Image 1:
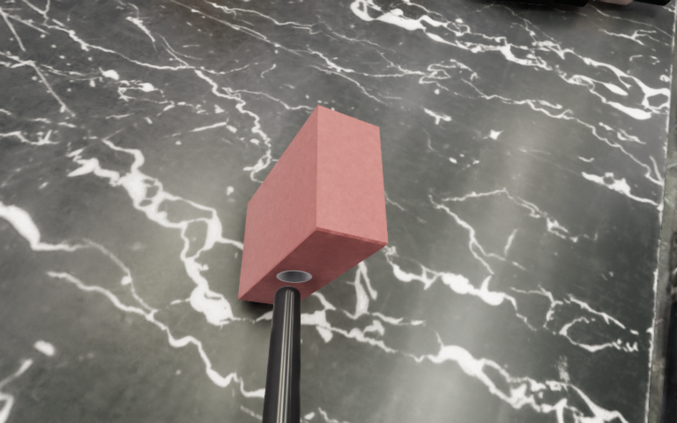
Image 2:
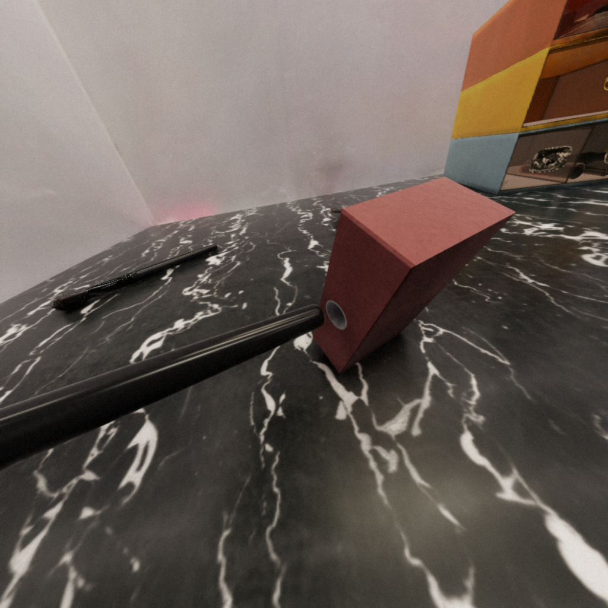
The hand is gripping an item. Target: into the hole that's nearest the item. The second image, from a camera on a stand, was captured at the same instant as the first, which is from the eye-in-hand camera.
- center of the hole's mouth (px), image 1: (294, 276)
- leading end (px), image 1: (288, 287)
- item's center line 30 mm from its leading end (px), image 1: (283, 377)
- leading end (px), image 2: (322, 313)
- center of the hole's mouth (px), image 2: (335, 315)
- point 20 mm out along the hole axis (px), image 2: (291, 339)
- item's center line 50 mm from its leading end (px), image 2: (174, 371)
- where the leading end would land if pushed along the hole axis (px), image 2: (332, 308)
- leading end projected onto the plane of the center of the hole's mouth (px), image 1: (288, 274)

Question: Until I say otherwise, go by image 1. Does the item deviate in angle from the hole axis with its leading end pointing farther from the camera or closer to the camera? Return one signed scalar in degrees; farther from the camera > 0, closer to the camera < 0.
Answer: 7

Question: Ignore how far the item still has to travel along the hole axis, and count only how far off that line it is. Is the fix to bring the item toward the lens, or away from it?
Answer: Away from the lens, 2.3 mm.

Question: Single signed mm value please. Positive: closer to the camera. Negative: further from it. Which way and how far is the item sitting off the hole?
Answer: 2.3
